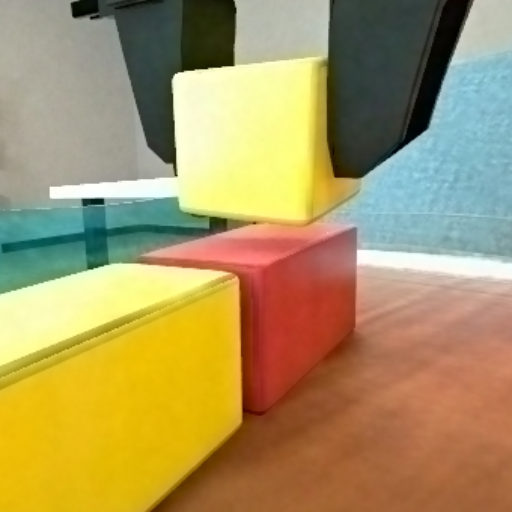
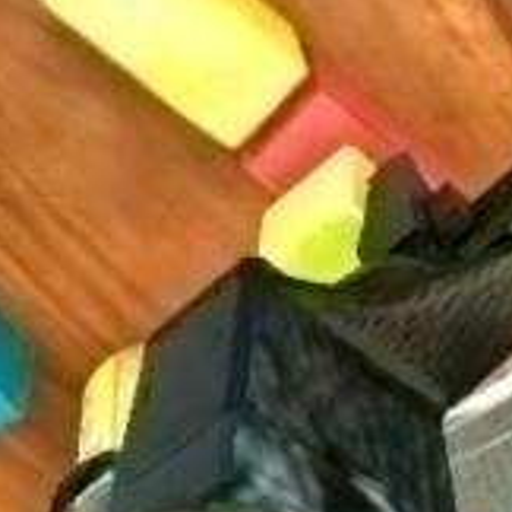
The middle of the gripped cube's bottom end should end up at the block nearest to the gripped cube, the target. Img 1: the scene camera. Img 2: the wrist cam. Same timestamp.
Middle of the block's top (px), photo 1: [258, 238]
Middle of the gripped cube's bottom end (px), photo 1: [269, 204]
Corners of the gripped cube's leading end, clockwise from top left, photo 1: [175, 213], [241, 185], [363, 194], [308, 231]
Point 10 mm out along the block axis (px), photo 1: [257, 196]
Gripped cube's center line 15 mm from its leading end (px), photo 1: [270, 135]
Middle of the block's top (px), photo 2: [369, 194]
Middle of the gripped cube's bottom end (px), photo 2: [346, 215]
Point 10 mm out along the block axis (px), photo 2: [377, 215]
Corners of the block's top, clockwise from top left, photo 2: [320, 84], [488, 215], [411, 288], [239, 168]
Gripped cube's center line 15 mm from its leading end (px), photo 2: [346, 249]
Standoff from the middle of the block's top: 8.5 mm
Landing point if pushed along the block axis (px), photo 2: [340, 197]
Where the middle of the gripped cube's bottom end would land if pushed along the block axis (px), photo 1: [269, 242]

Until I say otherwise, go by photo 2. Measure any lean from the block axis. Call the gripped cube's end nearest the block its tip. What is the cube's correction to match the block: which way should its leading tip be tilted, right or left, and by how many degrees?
Left, 9 degrees

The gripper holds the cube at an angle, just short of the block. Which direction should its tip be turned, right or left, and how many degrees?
Left, 9 degrees

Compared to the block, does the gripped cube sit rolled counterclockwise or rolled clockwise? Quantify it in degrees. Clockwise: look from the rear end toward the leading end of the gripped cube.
3° clockwise

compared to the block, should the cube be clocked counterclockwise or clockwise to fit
counterclockwise

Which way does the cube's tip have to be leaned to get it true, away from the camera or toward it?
Toward

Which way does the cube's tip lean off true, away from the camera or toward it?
Away

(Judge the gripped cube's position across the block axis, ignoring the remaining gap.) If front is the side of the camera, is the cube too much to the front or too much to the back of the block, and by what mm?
Too much to the front, 2.3 mm.

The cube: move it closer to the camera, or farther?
Farther

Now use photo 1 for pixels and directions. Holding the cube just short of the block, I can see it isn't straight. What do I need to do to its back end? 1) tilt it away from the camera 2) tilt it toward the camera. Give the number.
1

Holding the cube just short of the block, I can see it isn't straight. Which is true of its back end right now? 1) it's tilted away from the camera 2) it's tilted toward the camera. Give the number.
2
